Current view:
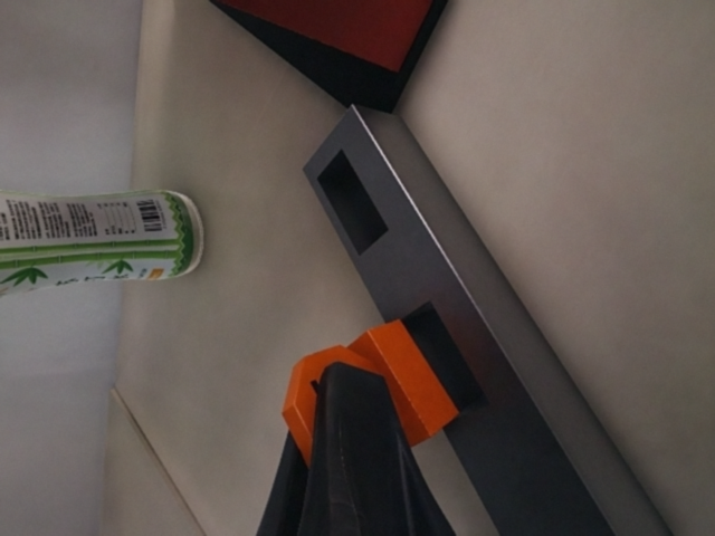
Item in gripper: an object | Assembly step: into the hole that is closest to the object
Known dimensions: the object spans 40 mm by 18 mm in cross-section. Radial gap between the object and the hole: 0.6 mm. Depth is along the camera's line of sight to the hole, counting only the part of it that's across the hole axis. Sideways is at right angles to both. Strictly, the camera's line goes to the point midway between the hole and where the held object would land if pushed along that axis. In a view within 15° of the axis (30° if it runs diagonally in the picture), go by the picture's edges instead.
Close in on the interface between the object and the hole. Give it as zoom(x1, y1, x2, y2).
zoom(290, 160, 650, 520)
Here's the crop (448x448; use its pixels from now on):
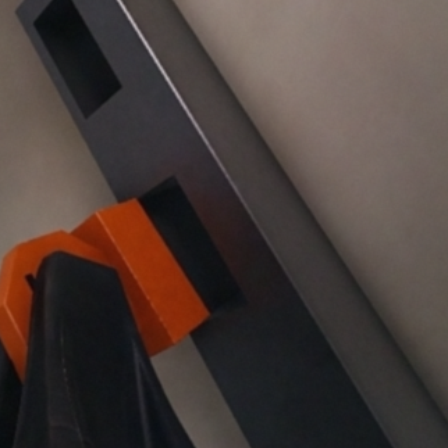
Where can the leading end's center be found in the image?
(151, 267)
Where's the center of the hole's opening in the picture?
(185, 249)
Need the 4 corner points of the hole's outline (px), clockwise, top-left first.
(131, 202), (173, 174), (249, 303), (198, 324)
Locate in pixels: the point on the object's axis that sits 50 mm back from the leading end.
(41, 328)
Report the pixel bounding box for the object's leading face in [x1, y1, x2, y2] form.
[100, 197, 211, 338]
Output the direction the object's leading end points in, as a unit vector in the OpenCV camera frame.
[0.62, -0.08, 0.78]
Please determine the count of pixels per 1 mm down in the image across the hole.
3.5
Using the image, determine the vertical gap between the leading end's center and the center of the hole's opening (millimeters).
2 mm
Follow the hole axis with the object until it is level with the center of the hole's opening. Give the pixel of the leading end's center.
(155, 265)
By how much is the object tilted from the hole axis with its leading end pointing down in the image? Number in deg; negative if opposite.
0.0
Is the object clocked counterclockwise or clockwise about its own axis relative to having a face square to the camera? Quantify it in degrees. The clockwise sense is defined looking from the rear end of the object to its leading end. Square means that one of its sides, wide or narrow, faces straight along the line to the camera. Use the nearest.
counterclockwise, 3.6 degrees
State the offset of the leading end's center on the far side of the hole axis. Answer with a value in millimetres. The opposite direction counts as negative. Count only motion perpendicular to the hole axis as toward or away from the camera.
13
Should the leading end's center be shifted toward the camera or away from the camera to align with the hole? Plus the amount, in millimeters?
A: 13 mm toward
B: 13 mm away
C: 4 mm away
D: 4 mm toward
A
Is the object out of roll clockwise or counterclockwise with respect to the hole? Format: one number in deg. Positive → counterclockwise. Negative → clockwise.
4.4
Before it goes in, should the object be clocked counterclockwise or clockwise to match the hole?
clockwise
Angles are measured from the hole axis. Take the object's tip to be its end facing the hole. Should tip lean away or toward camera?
toward
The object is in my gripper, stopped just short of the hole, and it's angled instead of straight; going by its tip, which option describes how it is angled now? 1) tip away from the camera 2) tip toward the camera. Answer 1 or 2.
1
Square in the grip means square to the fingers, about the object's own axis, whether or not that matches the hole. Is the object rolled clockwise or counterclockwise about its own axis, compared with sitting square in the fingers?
counterclockwise
